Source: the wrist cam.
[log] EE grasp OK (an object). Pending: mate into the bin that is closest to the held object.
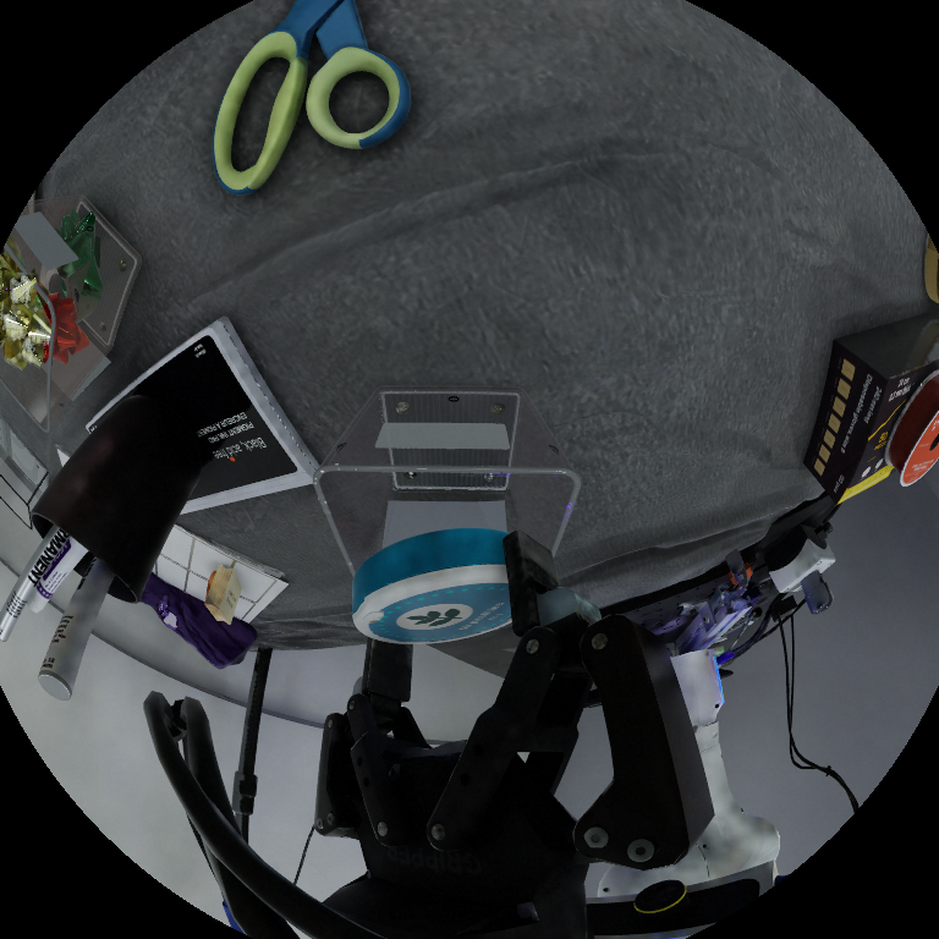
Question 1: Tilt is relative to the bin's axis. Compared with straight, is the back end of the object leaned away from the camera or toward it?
Away from the camera
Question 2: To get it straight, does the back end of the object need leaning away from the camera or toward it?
Toward the camera
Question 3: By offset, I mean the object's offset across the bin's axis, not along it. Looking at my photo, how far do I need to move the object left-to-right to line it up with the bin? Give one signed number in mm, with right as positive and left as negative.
+1.1 mm
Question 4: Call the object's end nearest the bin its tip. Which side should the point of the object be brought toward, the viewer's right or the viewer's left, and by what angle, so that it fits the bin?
The viewer's right, 11.5°
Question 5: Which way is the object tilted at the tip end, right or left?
Left
